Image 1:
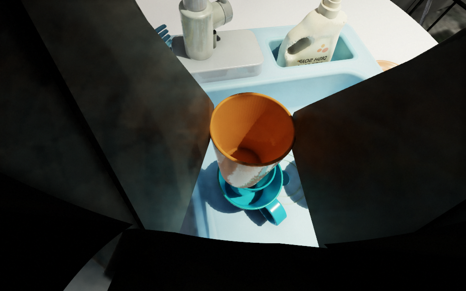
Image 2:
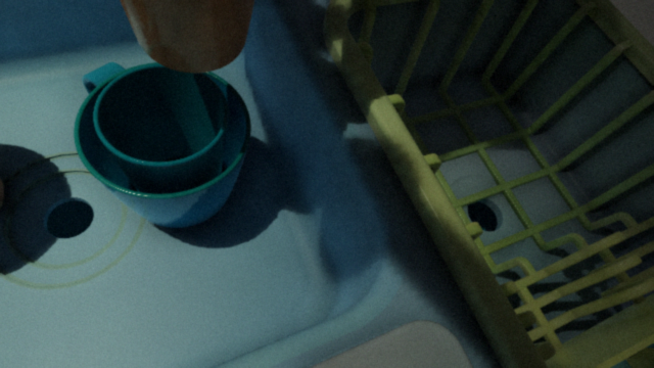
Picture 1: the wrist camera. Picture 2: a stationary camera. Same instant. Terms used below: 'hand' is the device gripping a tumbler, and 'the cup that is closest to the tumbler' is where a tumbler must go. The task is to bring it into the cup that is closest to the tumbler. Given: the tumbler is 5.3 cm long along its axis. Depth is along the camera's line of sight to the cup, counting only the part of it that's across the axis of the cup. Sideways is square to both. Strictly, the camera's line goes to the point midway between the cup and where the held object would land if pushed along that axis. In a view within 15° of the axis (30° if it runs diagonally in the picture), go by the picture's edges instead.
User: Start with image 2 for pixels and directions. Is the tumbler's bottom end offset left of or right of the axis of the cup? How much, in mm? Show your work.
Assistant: Bottom at (192, 32), cup at (163, 110)
Gap along the axis ≈ 23.6 mm
Pushed straight in, it lands at (199, 87)
Its miss has a component of 39.9 px right
Scale that way ≈ 3.19 px/mm
Offset = 39.9 / 3.19 = 12.5 mm
Answer: Right, 12.5 mm
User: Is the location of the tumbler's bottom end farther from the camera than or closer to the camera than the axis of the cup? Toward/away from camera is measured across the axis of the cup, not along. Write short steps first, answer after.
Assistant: Image 2: bottom at (192, 32), cup at (163, 110)
Image 1: bottom at (241, 167), cup at (251, 165)
Let g be the gap along the axis, d the offset away from image 2's camera, and s the offset to the right in image 2
s ≈ 12.5 mm
In image 2 it looks 20.2 mm out along the axis: 0.63 g + 0.78 d - 0.05 s = 20.2
In image 1 it looks -4.4 mm out along the axis: 0.36 g - 0.76 d - 0.54 s = -4.4
Solving: g = 23.2 mm, d = 7.9 mm
Answer: Farther
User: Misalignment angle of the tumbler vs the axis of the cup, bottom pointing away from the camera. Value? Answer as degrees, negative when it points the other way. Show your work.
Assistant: Bottom at (192, 32)
10 mm back along its center line: (190, 5)
If it were straight, that would be at (189, 3)
The difference has a component of 1.8 px closer to the camera
At about 2.62 px/mm, that's 1.8 / 2.62 = 0.7 mm
Its top leans asin(0.7 / 10) = 4° that way, so its bottom points farther from the camera
Answer: 4
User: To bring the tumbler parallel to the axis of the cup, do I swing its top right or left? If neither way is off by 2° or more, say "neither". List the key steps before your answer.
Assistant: Bottom at (192, 32)
10 mm back along its center line: (190, 5)
If it were straight, that would be at (189, 3)
The difference has a component of 0.4 px right
At about 3.88 px/mm, that's 0.4 / 3.88 = 0.1 mm
Its top leans asin(0.1 / 10) = 1° that way, so its bottom points left
Answer: neither
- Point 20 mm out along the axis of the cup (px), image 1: (256, 157)
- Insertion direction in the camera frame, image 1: [-0.08, 0.40, 0.91]
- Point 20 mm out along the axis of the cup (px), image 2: (152, 65)
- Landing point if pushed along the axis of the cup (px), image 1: (238, 176)
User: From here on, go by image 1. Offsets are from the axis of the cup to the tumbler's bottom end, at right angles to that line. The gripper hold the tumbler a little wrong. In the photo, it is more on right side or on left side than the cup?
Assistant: Left side
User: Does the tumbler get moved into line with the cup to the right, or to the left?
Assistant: right
